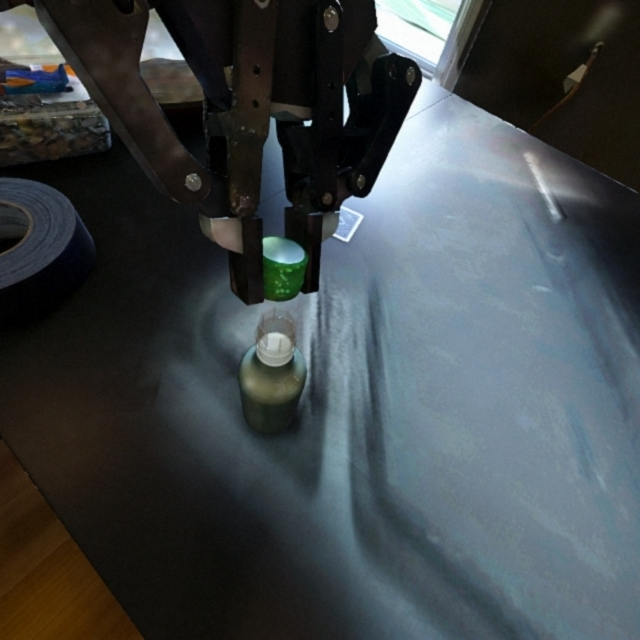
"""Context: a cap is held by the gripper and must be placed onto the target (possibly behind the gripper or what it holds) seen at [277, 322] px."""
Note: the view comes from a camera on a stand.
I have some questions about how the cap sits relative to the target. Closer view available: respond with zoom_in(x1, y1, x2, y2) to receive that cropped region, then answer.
zoom_in(190, 220, 360, 390)
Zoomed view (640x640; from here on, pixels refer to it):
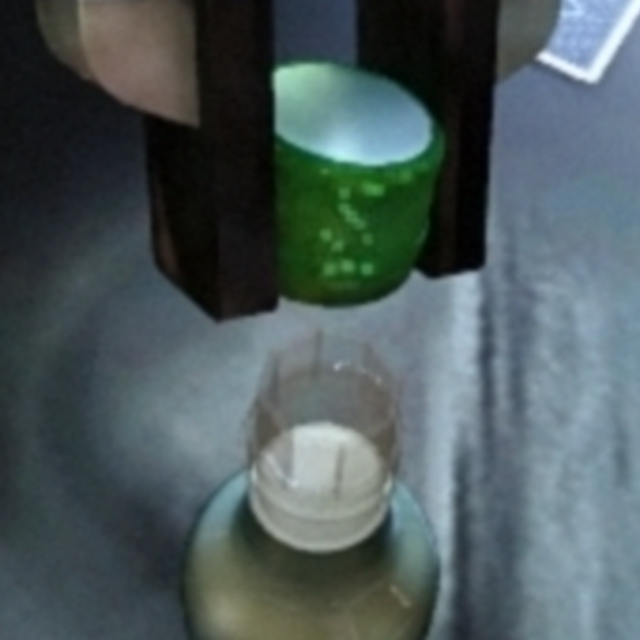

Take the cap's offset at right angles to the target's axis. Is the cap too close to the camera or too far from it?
Too far

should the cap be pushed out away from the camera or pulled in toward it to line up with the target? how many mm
pulled in toward the camera, 7.9 mm

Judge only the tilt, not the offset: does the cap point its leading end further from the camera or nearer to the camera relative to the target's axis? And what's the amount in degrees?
nearer, 15 deg

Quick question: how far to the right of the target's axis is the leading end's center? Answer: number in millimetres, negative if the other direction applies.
-3.2

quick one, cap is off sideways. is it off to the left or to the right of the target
to the left

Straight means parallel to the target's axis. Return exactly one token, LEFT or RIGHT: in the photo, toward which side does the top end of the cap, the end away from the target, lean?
RIGHT

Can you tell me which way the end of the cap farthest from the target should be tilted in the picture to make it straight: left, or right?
Left

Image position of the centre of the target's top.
[330, 385]

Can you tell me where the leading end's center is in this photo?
[317, 243]

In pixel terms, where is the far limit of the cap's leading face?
[319, 185]

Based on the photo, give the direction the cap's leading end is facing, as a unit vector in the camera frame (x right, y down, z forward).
[-0.26, 0.71, 0.66]

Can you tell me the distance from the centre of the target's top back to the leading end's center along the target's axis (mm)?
21.8 mm

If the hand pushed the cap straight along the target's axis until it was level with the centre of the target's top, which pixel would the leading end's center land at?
[311, 336]

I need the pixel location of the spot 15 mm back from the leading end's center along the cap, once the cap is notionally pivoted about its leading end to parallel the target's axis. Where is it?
[322, 165]
